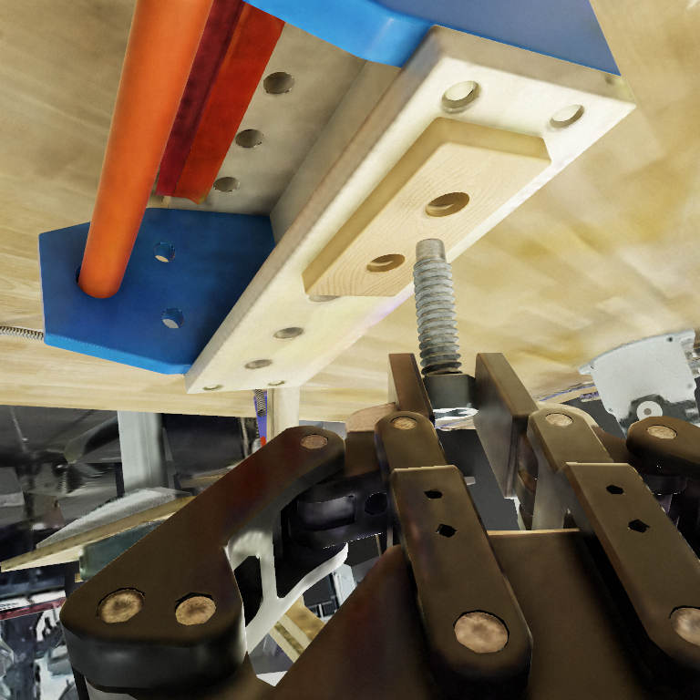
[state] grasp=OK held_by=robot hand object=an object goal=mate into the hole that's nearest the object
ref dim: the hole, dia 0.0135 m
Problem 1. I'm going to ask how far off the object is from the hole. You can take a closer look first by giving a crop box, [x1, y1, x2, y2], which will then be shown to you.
[310, 180, 580, 450]
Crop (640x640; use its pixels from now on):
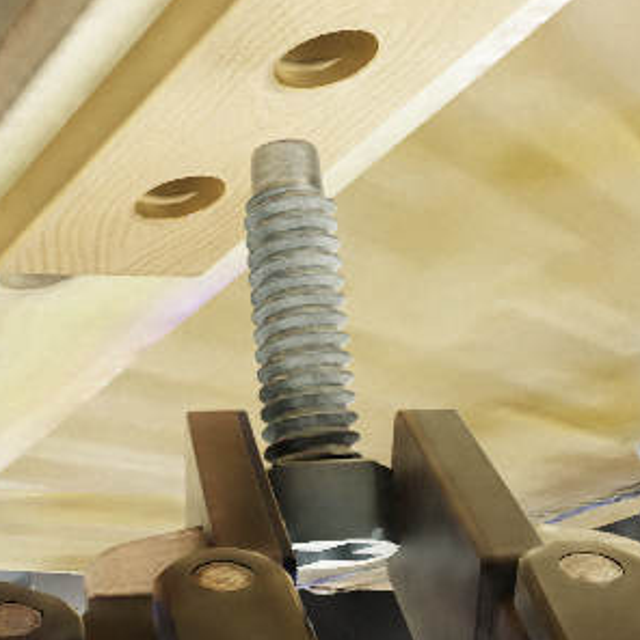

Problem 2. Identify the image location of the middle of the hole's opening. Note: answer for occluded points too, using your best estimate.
x=326, y=61

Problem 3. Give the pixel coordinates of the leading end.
x=283, y=151

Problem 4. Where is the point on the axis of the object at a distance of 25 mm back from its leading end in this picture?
x=301, y=342

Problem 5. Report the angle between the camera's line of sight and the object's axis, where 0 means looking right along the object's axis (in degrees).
65

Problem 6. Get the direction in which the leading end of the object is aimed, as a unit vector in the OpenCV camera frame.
[-0.05, -0.96, 0.28]

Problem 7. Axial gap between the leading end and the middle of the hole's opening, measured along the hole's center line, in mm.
11 mm

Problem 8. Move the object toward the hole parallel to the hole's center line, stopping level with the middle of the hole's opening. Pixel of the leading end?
x=261, y=73

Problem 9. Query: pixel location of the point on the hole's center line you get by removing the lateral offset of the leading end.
x=350, y=139

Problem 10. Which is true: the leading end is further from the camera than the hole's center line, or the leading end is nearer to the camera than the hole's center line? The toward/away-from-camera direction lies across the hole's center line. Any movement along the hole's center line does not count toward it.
Nearer

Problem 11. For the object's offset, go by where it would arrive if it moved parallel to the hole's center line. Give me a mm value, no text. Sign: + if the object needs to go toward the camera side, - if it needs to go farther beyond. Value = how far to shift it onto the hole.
-2

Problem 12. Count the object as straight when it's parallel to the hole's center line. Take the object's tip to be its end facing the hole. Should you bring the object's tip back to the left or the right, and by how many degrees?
The left, 9°

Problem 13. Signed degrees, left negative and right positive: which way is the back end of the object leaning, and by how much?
-9°

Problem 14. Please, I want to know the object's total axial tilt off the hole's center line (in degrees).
9
